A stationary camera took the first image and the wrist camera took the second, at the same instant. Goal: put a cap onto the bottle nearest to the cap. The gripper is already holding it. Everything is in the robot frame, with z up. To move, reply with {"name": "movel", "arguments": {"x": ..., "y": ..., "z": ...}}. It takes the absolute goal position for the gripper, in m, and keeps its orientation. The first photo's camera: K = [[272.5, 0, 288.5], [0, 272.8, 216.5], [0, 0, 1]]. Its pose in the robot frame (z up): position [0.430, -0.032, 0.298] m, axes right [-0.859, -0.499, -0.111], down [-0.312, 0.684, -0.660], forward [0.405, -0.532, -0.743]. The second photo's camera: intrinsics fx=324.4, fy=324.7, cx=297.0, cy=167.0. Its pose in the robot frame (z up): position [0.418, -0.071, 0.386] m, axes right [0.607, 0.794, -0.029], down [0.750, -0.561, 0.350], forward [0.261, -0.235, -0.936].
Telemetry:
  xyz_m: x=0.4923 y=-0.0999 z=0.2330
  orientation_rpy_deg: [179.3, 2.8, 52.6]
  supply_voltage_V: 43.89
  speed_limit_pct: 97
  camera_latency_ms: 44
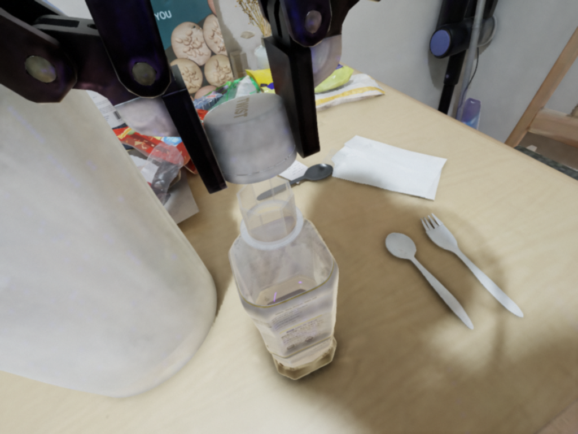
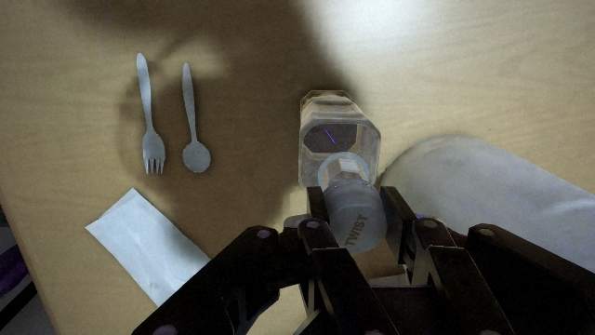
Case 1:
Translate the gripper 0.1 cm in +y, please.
{"name": "movel", "arguments": {"x": 0.4923, "y": -0.0989, "z": 0.2330}}
